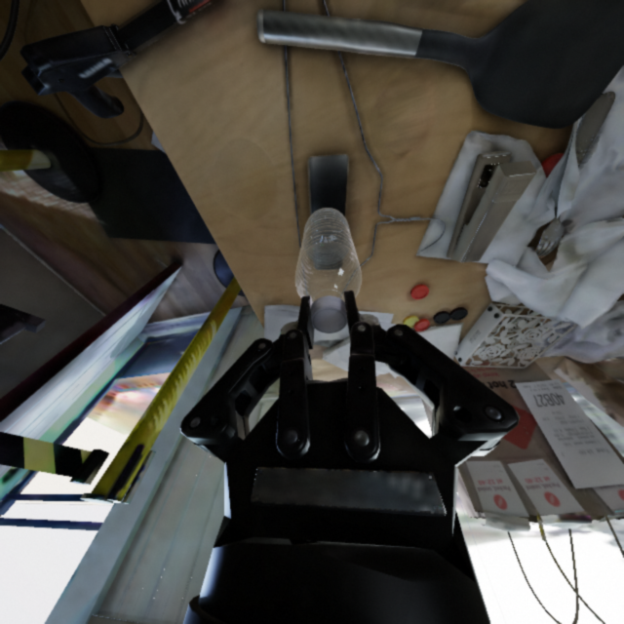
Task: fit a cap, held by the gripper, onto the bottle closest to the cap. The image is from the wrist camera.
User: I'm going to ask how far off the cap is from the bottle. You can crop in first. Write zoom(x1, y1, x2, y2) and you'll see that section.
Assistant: zoom(280, 250, 380, 350)
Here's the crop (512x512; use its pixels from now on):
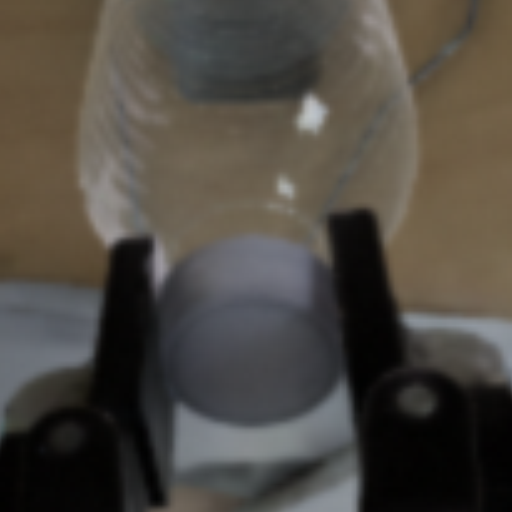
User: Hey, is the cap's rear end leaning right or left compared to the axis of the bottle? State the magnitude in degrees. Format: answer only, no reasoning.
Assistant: 0°
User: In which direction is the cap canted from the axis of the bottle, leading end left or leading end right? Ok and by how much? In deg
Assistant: 0°
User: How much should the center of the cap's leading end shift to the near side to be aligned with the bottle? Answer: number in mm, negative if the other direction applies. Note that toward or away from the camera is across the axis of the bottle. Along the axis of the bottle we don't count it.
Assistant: -2
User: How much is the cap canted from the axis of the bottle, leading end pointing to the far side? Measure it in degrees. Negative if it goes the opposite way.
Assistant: -1
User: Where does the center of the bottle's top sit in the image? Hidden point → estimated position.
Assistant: (248, 277)
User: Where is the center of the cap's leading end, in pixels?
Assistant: (249, 311)
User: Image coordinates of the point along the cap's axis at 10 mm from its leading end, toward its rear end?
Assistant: (251, 356)
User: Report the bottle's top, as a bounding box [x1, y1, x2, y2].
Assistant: [162, 205, 336, 344]
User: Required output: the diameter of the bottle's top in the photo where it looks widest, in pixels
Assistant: 174
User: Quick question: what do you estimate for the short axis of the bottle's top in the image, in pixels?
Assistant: 138
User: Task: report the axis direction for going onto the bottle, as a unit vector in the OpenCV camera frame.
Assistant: [0.05, -0.64, 0.77]
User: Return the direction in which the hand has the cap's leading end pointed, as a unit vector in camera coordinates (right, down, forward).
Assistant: [0.05, -0.65, 0.76]
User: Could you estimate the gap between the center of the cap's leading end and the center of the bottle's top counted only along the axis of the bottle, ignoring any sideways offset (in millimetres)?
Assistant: 10
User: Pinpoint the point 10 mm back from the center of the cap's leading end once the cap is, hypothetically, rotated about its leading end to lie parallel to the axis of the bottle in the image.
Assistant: (251, 355)
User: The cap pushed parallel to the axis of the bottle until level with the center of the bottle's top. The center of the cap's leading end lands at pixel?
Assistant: (248, 270)
